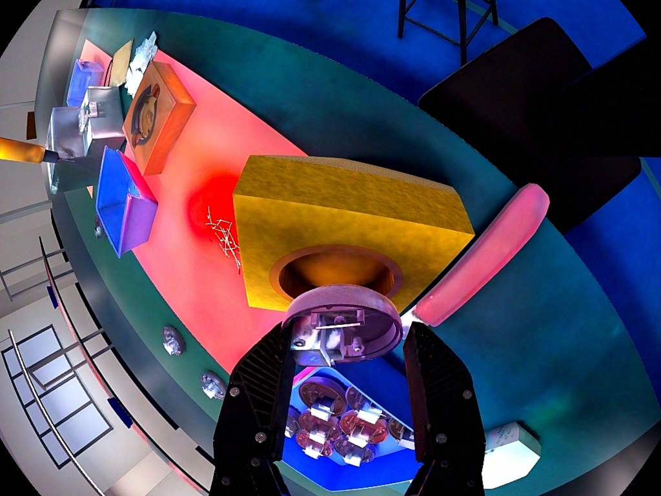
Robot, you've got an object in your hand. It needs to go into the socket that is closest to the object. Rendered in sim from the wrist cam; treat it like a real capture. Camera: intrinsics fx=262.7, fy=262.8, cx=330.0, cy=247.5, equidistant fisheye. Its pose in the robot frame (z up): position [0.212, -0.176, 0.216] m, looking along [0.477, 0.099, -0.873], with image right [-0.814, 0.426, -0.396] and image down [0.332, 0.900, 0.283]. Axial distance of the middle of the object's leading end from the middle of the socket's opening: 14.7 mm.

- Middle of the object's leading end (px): (342, 314)
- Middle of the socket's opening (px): (336, 285)
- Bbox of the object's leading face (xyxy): [292, 282, 392, 337]
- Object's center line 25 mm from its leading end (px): (341, 354)
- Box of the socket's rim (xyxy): [278, 251, 393, 308]
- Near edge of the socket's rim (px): (335, 251)
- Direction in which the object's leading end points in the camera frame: [0.05, -0.67, 0.74]
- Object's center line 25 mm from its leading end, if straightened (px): (342, 357)
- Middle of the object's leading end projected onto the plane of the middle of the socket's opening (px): (342, 291)

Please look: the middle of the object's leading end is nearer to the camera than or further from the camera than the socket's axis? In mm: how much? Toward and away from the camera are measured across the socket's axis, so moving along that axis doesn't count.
Further, 7.2 mm

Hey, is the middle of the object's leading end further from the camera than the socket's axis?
Yes

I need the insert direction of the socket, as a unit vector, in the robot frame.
[0.00, -0.65, -0.76]

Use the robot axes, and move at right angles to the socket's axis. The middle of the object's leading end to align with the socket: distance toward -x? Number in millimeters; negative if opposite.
1.0

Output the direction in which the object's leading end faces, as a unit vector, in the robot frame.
[0.10, -0.51, -0.86]

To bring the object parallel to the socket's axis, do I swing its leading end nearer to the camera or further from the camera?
Nearer

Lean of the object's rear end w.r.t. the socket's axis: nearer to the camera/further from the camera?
Nearer

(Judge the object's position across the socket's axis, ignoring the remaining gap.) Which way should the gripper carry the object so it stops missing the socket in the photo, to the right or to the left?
It should carry it to the left.
